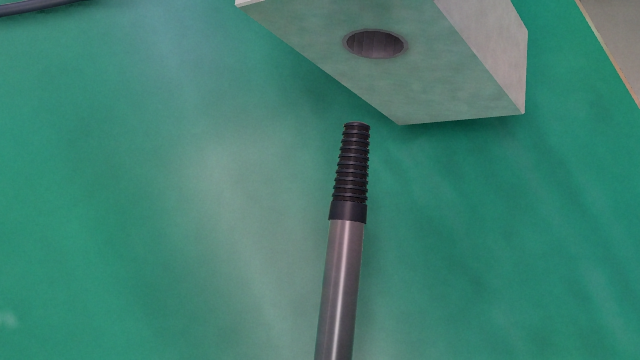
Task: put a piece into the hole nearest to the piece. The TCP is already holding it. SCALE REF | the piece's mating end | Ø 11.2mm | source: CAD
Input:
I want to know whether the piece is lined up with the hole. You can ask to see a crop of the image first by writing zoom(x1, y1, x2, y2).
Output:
zoom(230, 0, 510, 280)
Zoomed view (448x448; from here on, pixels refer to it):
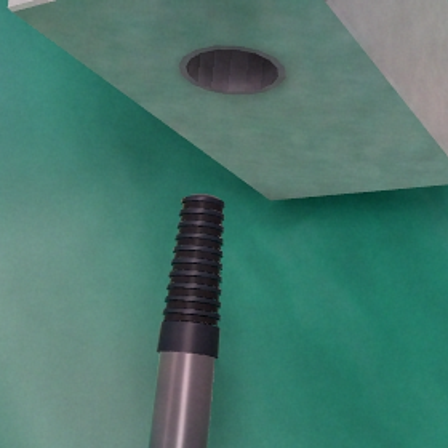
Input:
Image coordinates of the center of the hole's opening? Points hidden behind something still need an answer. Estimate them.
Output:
(232, 71)
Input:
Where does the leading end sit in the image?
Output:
(203, 197)
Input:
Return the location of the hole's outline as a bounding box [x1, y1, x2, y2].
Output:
[186, 49, 278, 91]
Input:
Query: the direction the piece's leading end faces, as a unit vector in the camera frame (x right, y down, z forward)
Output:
[0.11, -0.98, 0.14]
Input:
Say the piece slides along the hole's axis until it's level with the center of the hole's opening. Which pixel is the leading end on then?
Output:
(214, 98)
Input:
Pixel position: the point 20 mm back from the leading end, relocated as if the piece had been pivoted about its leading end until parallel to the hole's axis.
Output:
(193, 296)
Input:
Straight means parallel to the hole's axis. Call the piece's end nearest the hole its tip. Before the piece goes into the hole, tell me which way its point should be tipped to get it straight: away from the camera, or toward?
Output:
Away
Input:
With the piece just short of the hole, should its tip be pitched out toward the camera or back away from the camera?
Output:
Back away from the camera
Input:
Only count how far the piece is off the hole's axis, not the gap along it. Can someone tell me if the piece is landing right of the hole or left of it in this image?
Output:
It's landing left of it.
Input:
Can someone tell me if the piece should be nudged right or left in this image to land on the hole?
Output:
It should be nudged right.
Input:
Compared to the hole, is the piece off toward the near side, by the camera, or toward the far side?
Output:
Toward the far side, 12 mm.
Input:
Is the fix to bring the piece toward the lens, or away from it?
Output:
Toward the lens, 12 mm.
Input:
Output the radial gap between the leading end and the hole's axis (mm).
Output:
13 mm
